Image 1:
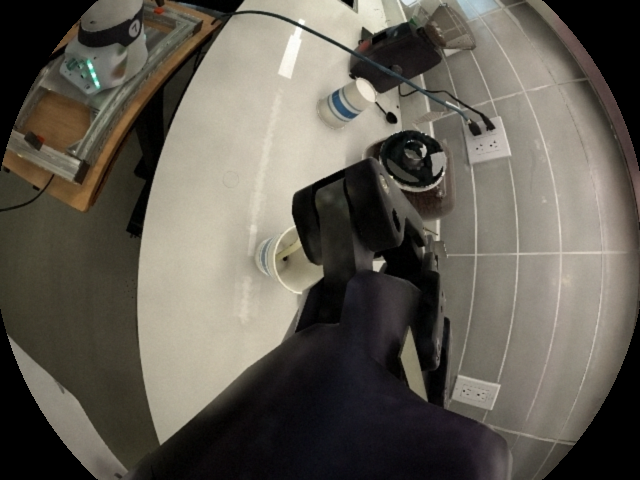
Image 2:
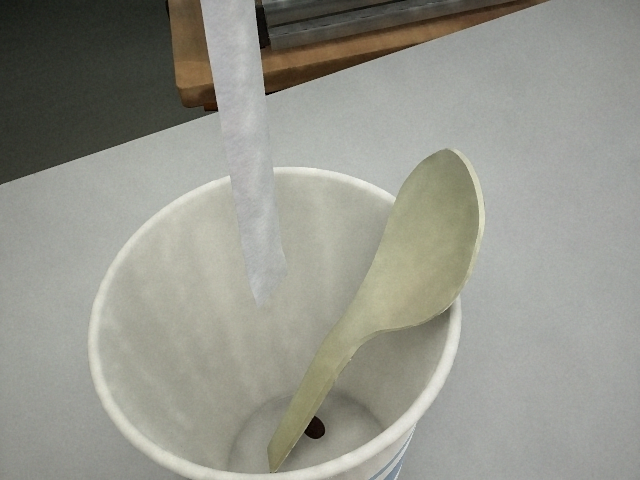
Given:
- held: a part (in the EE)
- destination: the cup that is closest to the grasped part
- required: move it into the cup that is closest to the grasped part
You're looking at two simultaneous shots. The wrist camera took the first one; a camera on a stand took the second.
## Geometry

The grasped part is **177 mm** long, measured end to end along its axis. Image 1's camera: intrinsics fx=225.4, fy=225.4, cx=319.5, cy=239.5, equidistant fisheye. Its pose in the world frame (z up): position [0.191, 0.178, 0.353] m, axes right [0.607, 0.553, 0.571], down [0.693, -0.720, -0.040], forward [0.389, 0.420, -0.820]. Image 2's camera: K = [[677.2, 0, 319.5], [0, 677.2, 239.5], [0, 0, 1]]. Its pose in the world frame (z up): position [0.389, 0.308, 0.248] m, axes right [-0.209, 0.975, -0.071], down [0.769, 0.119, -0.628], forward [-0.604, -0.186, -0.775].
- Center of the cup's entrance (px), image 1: (306, 259)
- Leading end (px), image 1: (305, 258)
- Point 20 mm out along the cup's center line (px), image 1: (314, 259)
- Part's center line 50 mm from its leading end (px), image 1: (330, 257)
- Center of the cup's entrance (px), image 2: (271, 299)
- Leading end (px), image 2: (272, 291)
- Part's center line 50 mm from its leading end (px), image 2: (250, 127)
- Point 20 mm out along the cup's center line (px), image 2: (259, 247)
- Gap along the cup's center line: 1.2 mm
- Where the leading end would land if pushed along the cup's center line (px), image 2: (273, 294)
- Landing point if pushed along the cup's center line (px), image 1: (305, 258)
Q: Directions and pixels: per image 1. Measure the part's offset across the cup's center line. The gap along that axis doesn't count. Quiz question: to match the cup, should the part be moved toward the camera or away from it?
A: Away from it
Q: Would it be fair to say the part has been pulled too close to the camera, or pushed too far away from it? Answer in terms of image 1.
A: pulled
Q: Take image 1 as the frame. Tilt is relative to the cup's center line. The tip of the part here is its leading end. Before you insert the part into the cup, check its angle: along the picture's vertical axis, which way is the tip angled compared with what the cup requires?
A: Down
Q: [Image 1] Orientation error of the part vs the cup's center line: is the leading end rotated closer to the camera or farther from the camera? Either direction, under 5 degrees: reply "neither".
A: neither
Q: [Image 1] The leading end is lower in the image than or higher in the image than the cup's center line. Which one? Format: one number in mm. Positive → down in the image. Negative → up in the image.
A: -0.9
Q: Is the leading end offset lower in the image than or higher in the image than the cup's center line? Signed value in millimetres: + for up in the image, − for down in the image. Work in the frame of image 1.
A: 0.9
